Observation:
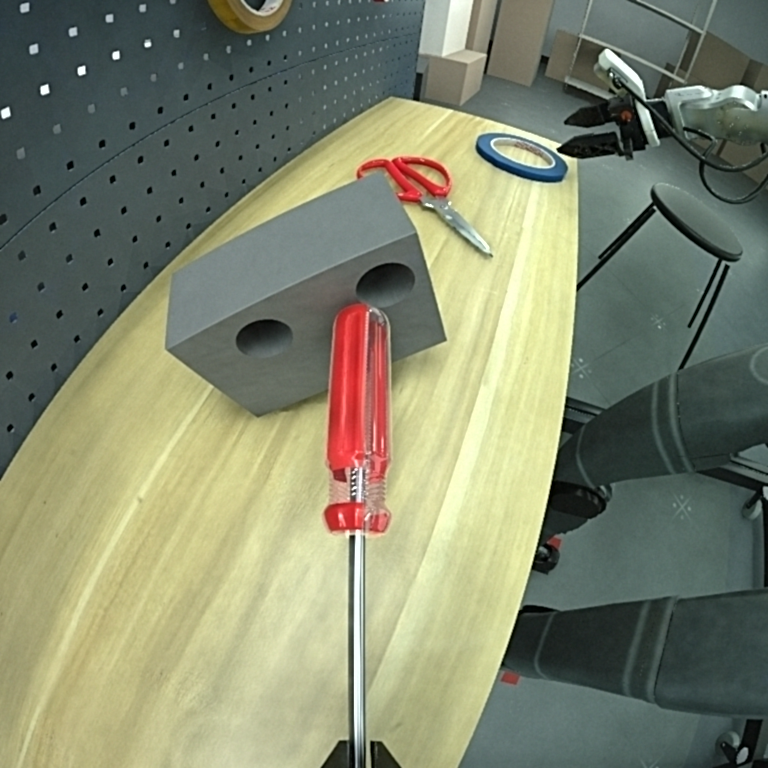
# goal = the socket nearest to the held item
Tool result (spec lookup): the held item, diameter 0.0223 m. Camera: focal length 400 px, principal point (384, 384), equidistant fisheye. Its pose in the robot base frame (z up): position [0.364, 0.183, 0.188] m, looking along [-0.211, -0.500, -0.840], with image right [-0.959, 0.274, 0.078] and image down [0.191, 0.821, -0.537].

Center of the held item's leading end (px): (361, 316)
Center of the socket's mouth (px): (385, 286)
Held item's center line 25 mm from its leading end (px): (360, 368)
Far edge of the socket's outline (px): (391, 305)
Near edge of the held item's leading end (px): (355, 301)
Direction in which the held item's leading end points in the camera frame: [-0.01, -0.86, 0.51]
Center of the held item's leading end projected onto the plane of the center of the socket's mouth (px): (360, 313)
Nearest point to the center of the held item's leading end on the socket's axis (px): (387, 289)

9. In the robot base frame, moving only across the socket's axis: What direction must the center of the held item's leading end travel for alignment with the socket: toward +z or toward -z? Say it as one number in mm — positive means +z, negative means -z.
13.5

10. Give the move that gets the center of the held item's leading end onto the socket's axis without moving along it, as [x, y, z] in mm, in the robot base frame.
[-9.4, 0.0, 13.5]

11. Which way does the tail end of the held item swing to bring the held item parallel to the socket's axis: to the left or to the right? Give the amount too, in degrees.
15° right

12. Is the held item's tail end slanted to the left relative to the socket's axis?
Yes

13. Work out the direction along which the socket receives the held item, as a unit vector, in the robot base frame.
[0.00, -1.00, 0.00]

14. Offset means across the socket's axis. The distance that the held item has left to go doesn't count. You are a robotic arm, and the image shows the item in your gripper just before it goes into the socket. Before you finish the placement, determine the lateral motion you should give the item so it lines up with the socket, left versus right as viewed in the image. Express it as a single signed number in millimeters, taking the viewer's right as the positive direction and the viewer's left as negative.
+13.0 mm

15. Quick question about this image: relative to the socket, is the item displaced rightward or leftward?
It's displaced leftward.

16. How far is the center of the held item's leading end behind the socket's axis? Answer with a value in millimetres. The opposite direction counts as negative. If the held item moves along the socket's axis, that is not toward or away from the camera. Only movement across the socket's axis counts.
10.1

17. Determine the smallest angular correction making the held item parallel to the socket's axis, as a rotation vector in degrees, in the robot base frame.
[2, 0, 15]

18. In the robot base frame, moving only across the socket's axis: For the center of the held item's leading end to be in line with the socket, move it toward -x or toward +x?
-x
